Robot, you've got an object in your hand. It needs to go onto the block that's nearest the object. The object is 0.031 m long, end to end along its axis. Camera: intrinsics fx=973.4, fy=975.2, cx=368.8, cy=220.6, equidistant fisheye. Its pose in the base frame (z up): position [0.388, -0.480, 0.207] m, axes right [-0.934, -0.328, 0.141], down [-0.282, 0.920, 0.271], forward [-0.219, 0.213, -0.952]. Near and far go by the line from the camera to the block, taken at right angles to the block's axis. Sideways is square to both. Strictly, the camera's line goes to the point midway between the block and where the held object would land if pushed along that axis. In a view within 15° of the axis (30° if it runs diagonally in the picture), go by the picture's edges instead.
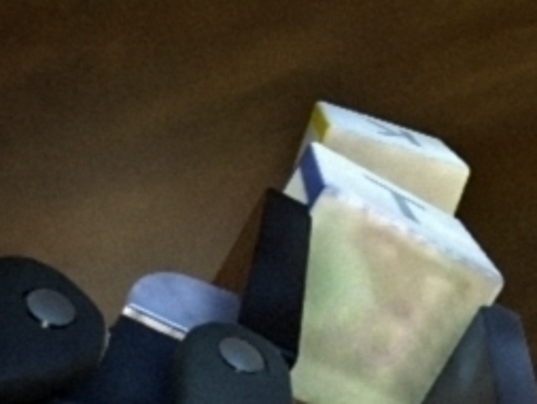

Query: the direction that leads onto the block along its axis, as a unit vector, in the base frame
[0.00, 0.00, -1.00]
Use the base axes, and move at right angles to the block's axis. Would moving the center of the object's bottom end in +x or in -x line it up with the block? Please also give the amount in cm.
0.8 cm -x
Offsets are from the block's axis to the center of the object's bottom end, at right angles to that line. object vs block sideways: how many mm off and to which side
8 mm, left
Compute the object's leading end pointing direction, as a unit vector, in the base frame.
[-0.01, 0.00, -1.00]
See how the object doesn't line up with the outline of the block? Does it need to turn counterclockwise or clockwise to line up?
counterclockwise
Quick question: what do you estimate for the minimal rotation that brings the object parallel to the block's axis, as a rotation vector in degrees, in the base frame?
[0, -1, 0]
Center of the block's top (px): [376, 216]
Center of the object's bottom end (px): [342, 255]
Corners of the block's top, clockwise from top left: [328, 121], [473, 168], [421, 306], [279, 266]
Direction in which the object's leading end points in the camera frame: [-0.13, -0.27, 0.95]
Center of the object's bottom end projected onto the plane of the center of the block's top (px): [329, 220]
